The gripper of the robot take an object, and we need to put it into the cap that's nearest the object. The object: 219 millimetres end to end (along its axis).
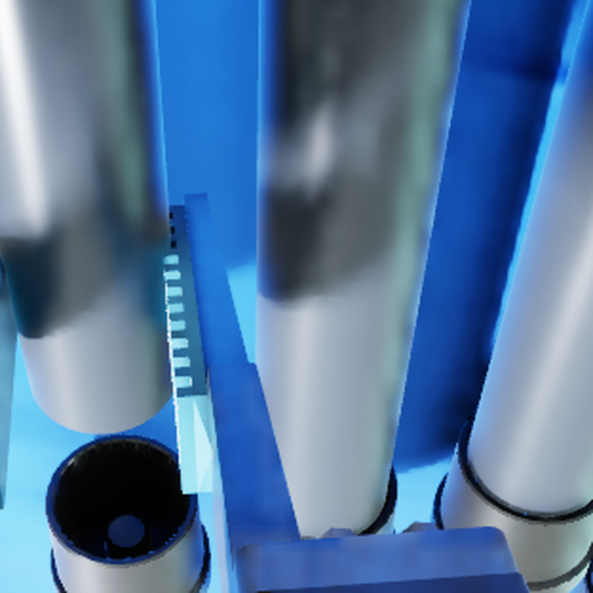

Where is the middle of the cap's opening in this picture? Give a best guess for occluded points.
[121, 497]
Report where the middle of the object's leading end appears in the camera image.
[104, 372]
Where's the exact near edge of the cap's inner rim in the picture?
[130, 557]
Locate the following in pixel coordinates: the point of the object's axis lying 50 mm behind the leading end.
[73, 160]
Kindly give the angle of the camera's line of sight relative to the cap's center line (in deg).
30 degrees
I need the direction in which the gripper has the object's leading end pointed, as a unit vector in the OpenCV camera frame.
[0.06, 0.61, 0.79]
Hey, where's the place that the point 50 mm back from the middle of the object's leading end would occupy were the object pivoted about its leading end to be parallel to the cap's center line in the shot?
[71, 159]
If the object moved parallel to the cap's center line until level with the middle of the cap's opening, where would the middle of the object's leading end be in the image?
[122, 489]
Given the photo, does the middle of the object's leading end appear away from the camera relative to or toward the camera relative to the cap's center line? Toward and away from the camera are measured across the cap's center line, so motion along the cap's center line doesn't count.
away
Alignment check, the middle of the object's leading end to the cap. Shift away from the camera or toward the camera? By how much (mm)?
toward, 2 mm
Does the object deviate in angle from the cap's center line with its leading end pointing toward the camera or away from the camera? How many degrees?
0 degrees
